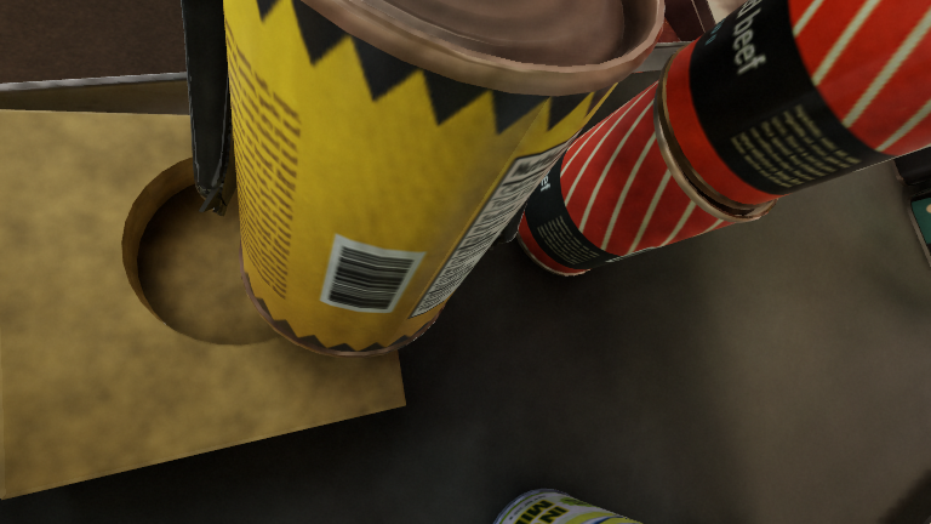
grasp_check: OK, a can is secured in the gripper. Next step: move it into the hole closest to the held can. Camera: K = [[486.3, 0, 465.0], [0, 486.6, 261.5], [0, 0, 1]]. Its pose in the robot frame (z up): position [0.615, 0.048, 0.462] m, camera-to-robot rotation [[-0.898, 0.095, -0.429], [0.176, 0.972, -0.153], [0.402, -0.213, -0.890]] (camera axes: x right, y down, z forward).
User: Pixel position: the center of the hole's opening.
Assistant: (241, 244)
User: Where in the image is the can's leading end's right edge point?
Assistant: (450, 265)
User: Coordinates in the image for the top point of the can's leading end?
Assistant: (354, 175)
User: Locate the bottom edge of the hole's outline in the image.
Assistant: (230, 345)
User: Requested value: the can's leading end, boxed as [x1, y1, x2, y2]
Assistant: [240, 174, 450, 358]
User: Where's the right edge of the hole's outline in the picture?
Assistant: (343, 254)
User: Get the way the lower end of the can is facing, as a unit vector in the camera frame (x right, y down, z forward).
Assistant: [-0.34, 0.46, 0.82]
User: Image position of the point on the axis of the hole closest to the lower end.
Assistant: (241, 226)
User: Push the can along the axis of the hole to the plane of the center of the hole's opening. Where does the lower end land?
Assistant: (341, 271)
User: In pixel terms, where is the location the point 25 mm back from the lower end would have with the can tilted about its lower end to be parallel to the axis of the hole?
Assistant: (375, 233)
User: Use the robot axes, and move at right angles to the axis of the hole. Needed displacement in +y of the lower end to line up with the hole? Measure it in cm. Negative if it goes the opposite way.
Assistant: -1.05
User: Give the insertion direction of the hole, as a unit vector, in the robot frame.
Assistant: [0.00, 0.00, -1.00]
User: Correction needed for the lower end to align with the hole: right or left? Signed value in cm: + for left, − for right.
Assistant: 2.71
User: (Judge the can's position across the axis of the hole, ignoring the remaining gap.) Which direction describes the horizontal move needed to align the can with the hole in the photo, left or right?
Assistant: Left
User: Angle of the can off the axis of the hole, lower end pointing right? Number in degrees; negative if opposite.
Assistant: 3
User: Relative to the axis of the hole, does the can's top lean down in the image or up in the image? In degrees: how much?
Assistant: 15° up
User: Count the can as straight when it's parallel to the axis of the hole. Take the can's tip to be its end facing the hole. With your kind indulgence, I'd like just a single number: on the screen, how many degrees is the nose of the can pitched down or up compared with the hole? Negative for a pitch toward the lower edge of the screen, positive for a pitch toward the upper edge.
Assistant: -15°
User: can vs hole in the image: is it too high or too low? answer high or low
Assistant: low
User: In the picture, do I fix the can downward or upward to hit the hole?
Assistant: Fix it upward in the picture.
